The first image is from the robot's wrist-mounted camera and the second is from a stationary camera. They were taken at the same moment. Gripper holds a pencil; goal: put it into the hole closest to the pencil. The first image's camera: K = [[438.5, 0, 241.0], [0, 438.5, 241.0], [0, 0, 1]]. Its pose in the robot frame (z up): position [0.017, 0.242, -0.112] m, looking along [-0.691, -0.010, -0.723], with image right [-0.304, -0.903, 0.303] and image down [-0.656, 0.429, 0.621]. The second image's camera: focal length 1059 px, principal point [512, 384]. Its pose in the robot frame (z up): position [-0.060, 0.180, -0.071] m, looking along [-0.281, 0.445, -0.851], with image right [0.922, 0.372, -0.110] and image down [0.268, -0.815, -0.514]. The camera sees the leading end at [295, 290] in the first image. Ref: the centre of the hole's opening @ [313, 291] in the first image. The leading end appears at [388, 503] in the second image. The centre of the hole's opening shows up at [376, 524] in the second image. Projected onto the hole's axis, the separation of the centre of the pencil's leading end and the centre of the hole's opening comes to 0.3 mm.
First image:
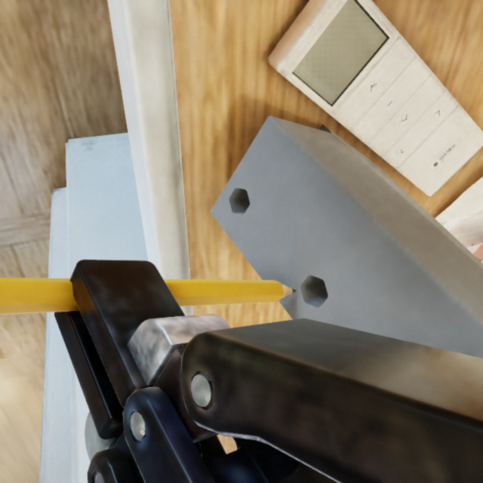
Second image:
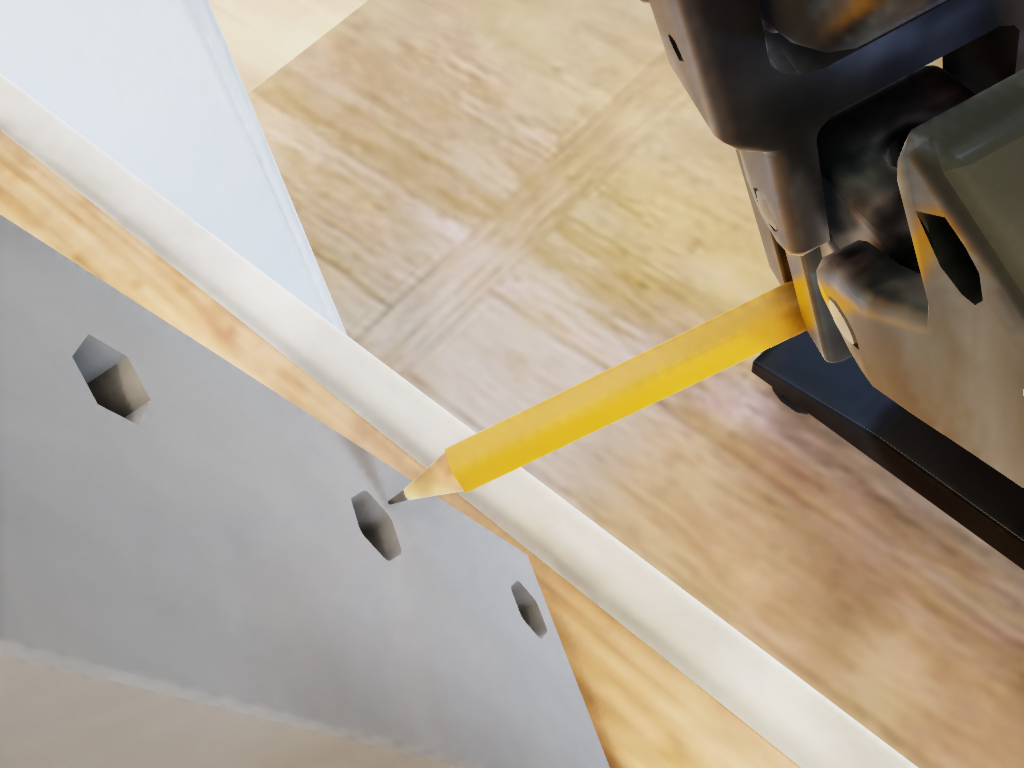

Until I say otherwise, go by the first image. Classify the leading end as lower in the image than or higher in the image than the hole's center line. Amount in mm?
Higher, 1.5 mm
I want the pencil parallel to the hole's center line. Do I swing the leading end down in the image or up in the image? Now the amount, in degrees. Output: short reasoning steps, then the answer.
Leading end at [295, 290]
50 mm back along its center line: [191, 292]
If it were straight, that would be at [196, 310]
The difference has a component of 18.2 px up in the image
At about 3.37 px/mm, that's 18.2 / 3.37 = 5.4 mm
Its tail end leans asin(5.4 / 50) = 6° that way, so its leading end points down in the image
=> Up, 6 degrees
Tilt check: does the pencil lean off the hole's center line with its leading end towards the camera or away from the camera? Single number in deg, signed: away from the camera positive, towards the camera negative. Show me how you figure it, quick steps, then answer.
If it were straight, the pencil would be seen about 37° from end-on
It's seen about 39° from end-on
Its tail end leans 39 - 37 = 2° away from the camera, so its leading end points towards the camera
=> -2
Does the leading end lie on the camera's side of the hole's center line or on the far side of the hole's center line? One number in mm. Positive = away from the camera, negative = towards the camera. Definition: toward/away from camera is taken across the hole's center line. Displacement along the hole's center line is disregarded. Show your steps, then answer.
The first image: leading end at [295, 290], hole at [313, 291]
The second image: leading end at [388, 503], hole at [376, 524]
Let g be the gap along the axis, d the offset away from the first image's camera, and s the offset downward in the first image
s ≈ -1.5 mm
In the first image it looks 6.6 mm out along the axis: 0.56 g + 0.83 d + 0.01 s = 6.6
In the second image it looks 3.1 mm out along the axis: 0.93 g + 0.34 d - 0.16 s = 3.1
Solving: g = 0.2 mm, d = 7.8 mm
=> 7.8
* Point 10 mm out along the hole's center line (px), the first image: [298, 294]
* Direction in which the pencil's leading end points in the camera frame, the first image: [0.71, 0.07, 0.70]
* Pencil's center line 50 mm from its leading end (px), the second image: [691, 357]
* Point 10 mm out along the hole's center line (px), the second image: [433, 490]
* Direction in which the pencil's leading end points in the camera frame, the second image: [-0.89, 0.44, 0.14]
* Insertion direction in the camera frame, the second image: [-0.84, 0.51, 0.21]
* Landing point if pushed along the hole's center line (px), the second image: [386, 504]
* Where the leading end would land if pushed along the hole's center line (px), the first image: [296, 290]
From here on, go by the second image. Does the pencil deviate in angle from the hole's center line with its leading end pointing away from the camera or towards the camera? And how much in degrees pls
Towards, 4 degrees
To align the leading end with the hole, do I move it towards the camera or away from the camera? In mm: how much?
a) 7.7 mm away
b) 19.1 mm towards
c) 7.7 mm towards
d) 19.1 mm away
c
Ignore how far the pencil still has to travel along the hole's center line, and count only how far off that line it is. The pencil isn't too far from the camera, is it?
Yes, it is.
